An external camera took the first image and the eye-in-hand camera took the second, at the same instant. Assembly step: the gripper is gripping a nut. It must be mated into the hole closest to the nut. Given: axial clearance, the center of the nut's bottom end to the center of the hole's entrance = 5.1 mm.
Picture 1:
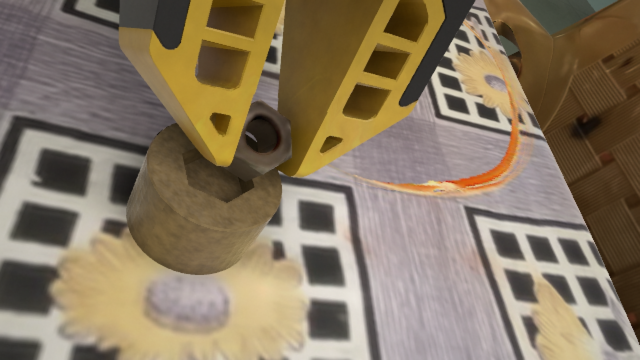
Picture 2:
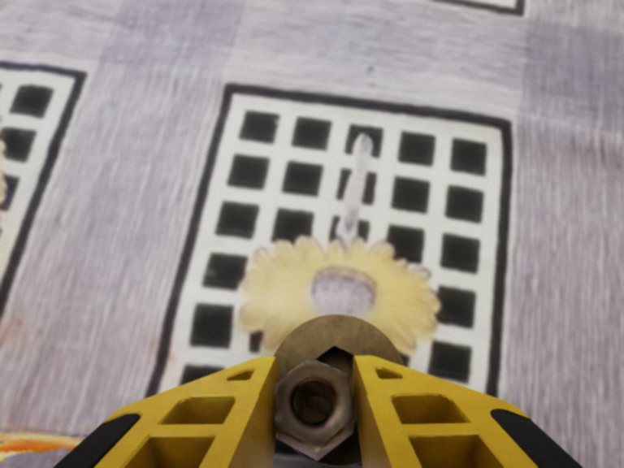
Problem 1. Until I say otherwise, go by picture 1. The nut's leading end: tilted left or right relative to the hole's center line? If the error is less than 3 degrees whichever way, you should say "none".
left

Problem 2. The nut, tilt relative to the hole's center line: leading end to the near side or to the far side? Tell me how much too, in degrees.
far side, 23 degrees

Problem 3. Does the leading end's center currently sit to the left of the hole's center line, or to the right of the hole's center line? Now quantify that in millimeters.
right, 2.6 mm

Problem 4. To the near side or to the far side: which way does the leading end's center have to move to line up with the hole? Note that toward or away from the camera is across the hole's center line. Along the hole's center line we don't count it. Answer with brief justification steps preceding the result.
Leading end at [243, 146], hole at [218, 170]
Gap along the axis ≈ 5.1 mm
Pushed straight in, it lands at [236, 157]
Its miss has a component of 20.3 px to the far side
Scale that way ≈ 2.45 px/mm
Offset = 20.3 / 2.45 = 8.3 mm
=> near side
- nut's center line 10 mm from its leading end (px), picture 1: [258, 138]
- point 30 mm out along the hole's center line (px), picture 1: [259, 96]
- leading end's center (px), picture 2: [314, 414]
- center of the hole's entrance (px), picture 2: [337, 387]
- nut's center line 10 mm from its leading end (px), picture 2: [313, 403]
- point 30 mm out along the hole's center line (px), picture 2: [346, 413]
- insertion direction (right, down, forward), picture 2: [0.01, 0.24, 0.97]
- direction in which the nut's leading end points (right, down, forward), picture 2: [0.03, 0.65, 0.76]
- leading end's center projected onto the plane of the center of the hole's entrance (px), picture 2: [314, 410]

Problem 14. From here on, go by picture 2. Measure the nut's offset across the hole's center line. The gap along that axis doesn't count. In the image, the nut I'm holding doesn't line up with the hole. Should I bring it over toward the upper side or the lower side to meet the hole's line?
upper

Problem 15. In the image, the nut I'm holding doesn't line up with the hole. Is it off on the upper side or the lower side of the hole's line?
lower
